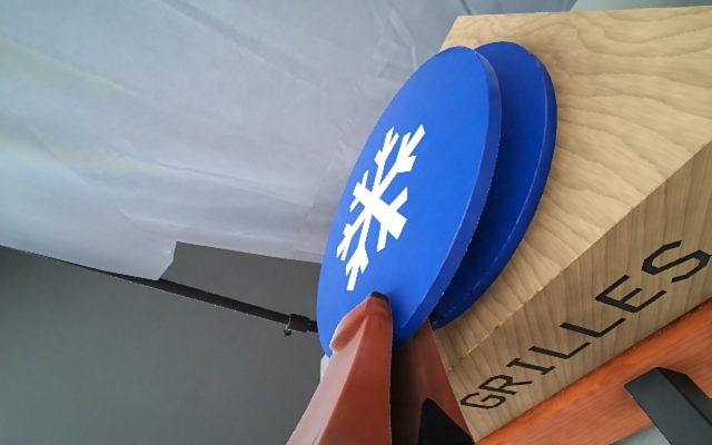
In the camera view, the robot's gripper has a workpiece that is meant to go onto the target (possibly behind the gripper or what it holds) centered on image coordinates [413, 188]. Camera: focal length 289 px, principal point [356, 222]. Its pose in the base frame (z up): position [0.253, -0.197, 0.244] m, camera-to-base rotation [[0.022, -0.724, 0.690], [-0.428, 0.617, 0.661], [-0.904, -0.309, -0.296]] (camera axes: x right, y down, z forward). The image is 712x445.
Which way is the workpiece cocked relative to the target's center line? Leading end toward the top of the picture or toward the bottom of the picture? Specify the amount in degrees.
1 degree down

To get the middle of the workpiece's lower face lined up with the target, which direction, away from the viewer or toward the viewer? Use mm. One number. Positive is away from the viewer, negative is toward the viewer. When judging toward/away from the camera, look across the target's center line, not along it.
7.1

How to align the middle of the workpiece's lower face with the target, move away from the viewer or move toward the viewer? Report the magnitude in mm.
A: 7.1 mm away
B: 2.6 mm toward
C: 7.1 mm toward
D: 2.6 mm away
A

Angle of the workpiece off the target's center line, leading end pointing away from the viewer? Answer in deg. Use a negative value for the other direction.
-1

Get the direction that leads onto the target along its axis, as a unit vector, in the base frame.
[0.00, 0.00, -1.00]

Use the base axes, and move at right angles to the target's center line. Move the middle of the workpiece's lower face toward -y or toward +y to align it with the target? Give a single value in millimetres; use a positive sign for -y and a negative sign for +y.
7.6

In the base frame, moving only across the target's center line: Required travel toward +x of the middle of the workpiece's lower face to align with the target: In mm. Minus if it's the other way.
14.2

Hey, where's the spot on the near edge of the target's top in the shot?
[519, 218]

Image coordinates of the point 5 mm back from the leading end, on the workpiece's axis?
[371, 202]

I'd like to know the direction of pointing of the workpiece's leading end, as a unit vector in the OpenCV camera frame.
[0.90, 0.33, 0.28]

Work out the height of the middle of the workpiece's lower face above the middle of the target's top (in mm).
16.4

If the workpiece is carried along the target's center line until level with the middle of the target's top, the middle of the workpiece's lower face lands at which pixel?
[408, 216]
